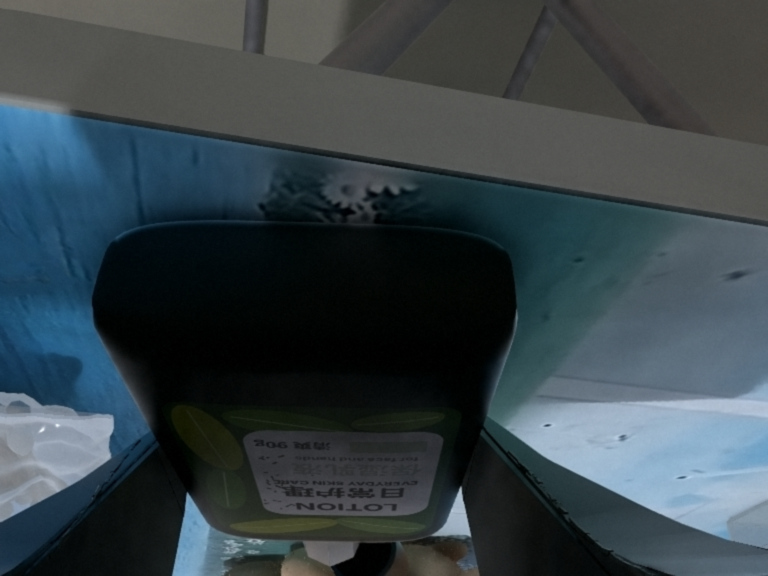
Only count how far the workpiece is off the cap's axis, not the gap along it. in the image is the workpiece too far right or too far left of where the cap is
too far left
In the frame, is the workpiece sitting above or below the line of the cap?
Below
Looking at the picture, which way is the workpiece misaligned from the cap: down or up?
Down
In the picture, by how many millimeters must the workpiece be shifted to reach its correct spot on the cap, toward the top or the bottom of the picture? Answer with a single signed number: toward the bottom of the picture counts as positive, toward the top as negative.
-2.8 mm
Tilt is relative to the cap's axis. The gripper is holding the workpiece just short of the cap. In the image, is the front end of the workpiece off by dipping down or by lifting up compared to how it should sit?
down
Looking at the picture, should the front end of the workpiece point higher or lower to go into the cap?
higher
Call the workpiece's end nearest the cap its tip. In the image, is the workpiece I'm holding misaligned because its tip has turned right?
No
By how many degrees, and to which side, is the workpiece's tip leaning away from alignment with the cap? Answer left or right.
12 degrees, left
